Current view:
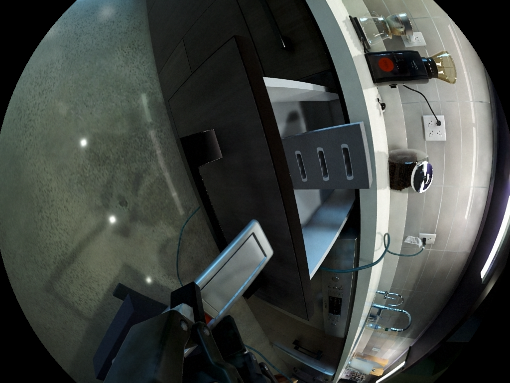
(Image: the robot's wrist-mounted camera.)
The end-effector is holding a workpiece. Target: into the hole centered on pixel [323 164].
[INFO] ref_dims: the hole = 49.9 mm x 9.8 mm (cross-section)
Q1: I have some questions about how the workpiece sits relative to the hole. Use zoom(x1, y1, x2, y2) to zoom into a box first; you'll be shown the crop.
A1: zoom(100, 100, 380, 380)
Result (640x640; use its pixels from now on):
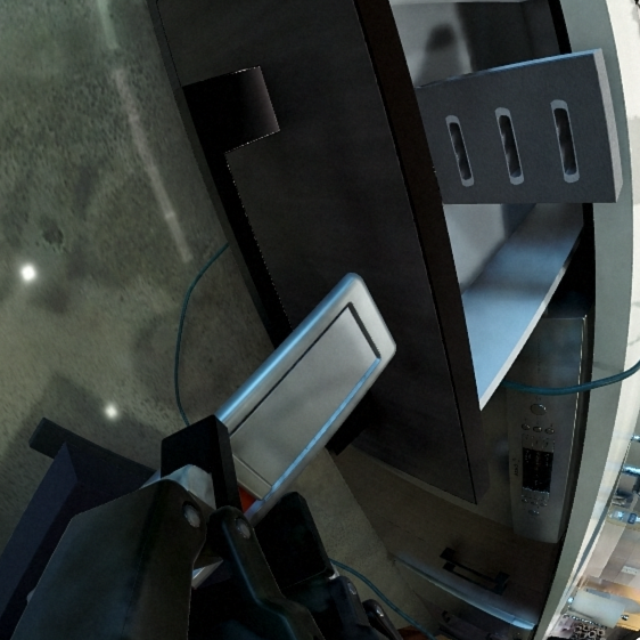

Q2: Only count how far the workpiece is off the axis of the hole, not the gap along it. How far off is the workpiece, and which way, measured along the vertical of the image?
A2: 5.2 mm toward the bottom

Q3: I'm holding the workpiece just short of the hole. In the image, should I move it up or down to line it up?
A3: up

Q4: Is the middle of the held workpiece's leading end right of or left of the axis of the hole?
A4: right

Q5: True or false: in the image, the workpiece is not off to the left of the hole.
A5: True

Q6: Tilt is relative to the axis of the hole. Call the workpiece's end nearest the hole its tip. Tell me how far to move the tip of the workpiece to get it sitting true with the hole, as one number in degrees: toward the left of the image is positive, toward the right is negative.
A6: -5°

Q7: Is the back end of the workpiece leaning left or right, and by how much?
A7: Right, 5°

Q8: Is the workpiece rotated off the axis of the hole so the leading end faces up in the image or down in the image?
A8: up

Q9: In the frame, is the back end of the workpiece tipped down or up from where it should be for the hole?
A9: down
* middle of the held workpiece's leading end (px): (377, 310)
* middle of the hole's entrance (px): (510, 146)
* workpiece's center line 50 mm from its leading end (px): (301, 400)
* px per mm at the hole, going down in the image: 1.2
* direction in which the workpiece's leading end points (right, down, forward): [0.58, -0.55, 0.61]
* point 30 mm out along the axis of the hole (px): (495, 159)
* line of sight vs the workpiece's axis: 61°
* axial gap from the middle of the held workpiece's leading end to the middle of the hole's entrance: 188.3 mm
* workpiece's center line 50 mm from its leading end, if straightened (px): (289, 385)
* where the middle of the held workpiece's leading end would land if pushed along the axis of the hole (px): (531, 160)
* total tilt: 9°
